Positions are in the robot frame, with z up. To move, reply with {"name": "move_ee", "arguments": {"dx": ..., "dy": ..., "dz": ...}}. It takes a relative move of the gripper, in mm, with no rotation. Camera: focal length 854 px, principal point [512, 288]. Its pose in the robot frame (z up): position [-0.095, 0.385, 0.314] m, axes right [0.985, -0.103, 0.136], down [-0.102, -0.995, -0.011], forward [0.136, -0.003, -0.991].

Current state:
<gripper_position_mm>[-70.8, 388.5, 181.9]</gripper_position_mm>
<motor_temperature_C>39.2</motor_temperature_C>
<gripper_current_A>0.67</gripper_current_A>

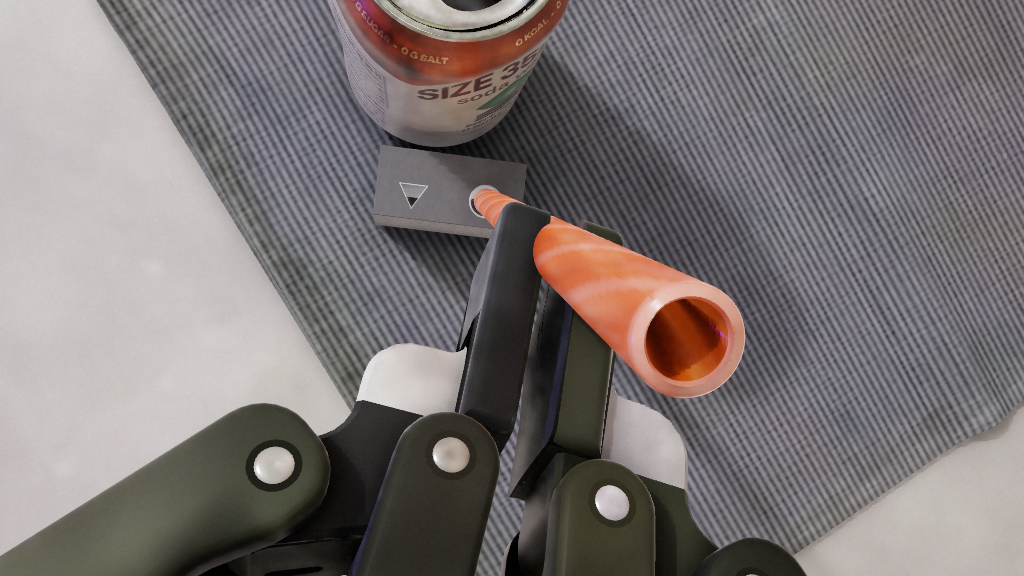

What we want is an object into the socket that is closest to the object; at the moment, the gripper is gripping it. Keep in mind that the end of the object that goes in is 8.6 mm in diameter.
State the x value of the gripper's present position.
-70.8 mm

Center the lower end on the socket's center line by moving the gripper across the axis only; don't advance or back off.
{"name": "move_ee", "arguments": {"dx": -0.1, "dy": 0.1, "dz": 0.0}}
